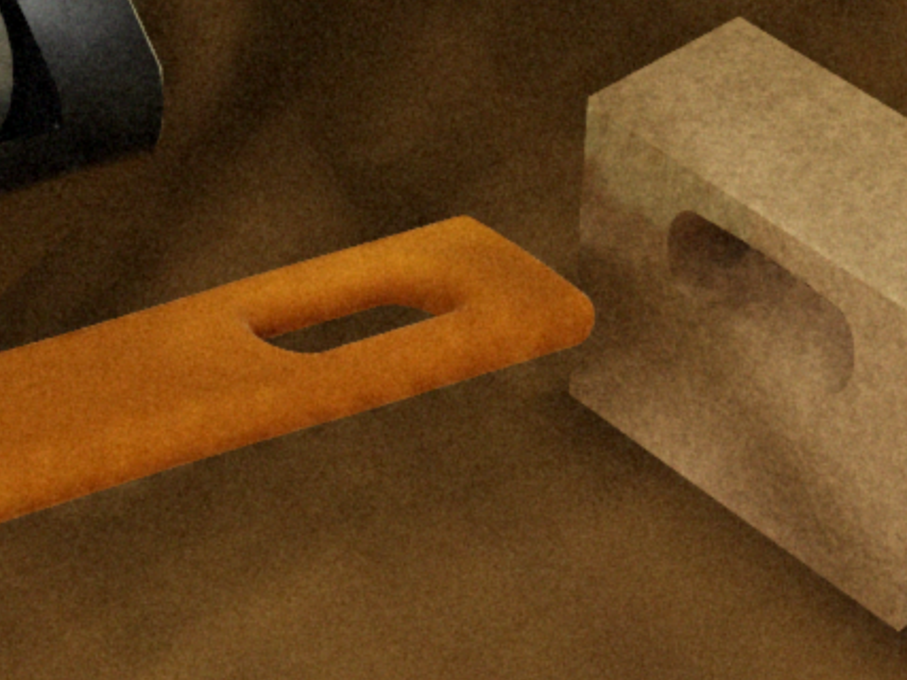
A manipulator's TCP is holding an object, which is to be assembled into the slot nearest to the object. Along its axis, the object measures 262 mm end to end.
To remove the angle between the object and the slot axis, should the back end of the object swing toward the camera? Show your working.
If it were straight, the object would be seen about 57° from end-on
It's seen about 45° from end-on
Its back end leans 57 - 45 = 12° toward the camera, so its leading end points away from the camera
Answer: No
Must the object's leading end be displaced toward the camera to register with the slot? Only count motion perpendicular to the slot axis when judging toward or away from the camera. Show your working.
Leading end at (531, 274), slot at (759, 298)
Gap along the axis ≈ 16.8 mm
Pushed straight in, it lands at (637, 213)
Its miss has a component of 60.8 px away from the camera
Scale that way ≈ 5.25 px/mm
Offset = 60.8 / 5.25 = 11.6 mm
Answer: Yes
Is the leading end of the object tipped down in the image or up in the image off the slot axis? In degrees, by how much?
Down, 9°
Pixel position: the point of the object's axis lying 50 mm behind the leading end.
(190, 370)
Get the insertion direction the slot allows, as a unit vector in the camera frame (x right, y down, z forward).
[0.72, -0.42, 0.56]
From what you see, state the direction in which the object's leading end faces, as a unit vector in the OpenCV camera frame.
[0.67, -0.20, 0.72]
